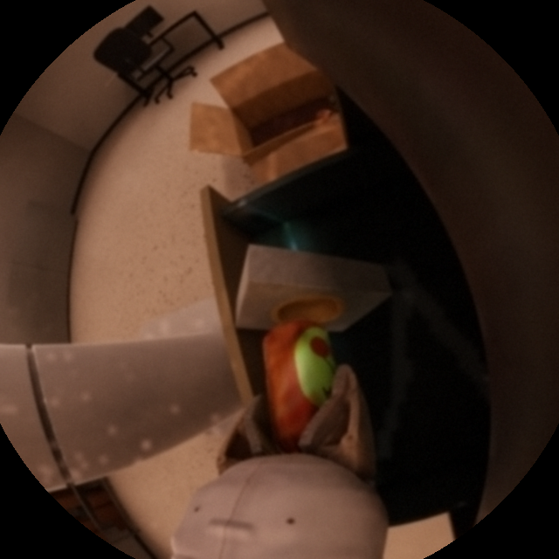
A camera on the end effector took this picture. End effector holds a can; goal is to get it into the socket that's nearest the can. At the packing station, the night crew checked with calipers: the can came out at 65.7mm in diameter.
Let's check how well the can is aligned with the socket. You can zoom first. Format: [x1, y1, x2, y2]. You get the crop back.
[200, 290, 390, 480]
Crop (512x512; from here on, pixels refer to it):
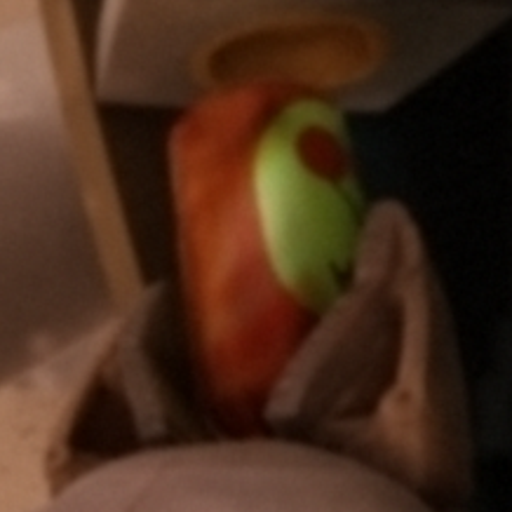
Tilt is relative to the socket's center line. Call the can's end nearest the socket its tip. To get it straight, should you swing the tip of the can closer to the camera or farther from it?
closer
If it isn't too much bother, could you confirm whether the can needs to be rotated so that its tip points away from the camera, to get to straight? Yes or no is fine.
No
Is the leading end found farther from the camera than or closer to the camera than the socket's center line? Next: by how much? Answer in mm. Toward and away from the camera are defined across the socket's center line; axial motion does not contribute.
Unclear from this view: probably between 4 mm closer and 7 mm farther. A closer look or another angle would help.
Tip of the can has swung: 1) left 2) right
1
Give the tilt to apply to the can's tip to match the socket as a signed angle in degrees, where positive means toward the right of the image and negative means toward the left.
+5.5°
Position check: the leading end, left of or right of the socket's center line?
Left
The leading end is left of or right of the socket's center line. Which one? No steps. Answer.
Left
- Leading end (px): x=252, y=113
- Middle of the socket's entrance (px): x=292, y=62
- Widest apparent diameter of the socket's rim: 171 px
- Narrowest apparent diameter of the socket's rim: 68 px
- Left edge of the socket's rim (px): x=206, y=71
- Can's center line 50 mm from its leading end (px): x=275, y=233
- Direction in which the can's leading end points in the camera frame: [-0.12, -0.69, 0.71]
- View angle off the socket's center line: 66.8 deg
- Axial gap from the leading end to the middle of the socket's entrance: 17 mm
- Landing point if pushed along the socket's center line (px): x=248, y=71
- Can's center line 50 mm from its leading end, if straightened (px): x=262, y=242
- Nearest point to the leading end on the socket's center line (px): x=297, y=104
